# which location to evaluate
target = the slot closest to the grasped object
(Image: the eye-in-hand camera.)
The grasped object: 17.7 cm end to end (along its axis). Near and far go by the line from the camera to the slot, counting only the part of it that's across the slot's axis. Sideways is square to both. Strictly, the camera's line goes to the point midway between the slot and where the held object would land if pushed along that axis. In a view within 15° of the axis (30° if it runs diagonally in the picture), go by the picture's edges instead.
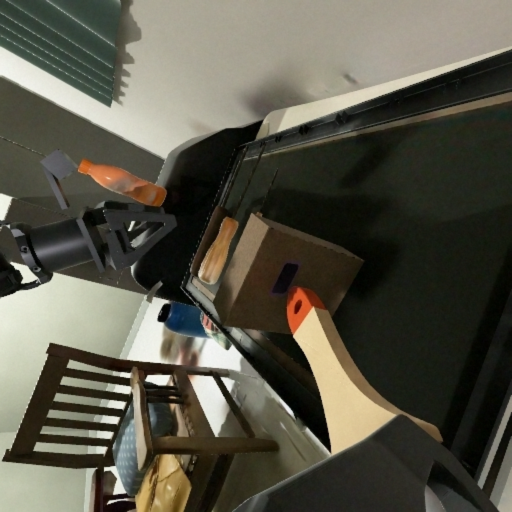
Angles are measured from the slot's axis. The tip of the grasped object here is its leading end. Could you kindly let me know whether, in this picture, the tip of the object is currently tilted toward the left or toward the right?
The tip is tilted toward the right.
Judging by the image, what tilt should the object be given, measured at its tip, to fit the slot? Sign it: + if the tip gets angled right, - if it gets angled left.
-11°
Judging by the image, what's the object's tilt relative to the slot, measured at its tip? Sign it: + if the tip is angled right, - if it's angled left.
11°
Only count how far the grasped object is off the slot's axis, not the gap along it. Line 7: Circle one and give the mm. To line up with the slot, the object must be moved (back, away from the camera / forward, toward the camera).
Forward, toward the camera, 2.4 mm
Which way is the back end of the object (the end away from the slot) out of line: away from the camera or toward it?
Toward it
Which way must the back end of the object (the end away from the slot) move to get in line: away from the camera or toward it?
Away from the camera
